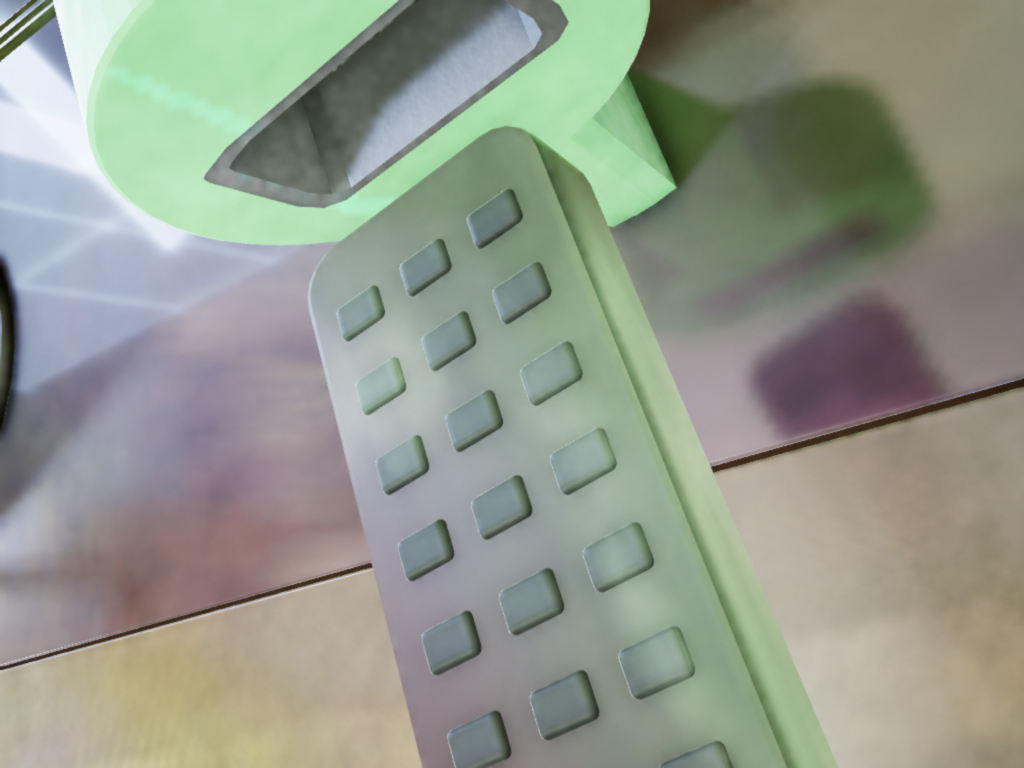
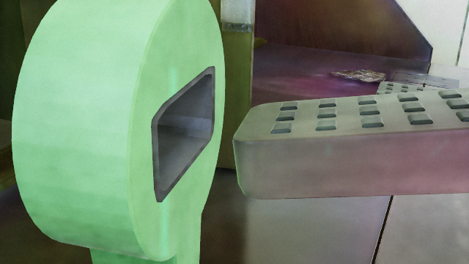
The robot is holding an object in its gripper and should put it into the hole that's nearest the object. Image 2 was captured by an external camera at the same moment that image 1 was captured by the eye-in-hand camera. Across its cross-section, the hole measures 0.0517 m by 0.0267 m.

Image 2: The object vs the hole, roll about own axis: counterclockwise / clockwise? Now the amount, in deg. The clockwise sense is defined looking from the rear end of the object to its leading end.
Clockwise, 4°

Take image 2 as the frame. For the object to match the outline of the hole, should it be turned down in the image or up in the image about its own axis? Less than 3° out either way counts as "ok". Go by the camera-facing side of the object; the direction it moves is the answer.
Down

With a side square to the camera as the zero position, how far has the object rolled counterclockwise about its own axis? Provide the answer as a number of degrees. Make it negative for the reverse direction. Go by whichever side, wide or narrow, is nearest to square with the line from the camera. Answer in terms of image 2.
19

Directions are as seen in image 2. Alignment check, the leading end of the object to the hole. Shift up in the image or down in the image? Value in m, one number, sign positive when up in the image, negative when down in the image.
0.0044

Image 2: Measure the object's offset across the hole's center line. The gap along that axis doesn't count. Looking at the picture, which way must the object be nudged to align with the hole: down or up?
Up

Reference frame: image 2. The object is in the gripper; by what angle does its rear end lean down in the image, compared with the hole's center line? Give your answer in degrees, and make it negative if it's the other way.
-11

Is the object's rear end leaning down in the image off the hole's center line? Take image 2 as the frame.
No

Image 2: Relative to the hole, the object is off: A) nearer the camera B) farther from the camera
B

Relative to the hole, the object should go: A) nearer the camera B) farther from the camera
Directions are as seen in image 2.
A
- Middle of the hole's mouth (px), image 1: (385, 100)
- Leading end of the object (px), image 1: (439, 213)
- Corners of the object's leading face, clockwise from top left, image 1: (310, 259), (501, 114), (568, 166), (386, 295)
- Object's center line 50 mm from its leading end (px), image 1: (532, 492)
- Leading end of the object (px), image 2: (244, 147)
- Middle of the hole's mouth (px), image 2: (188, 126)
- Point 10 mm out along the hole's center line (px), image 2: (216, 130)
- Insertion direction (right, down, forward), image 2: [-0.96, -0.12, 0.23]
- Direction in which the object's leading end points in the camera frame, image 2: [-0.97, 0.06, 0.22]
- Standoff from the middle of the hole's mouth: 0.0199 m
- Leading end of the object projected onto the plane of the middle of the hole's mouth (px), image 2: (188, 139)
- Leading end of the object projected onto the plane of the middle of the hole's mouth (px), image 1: (402, 109)
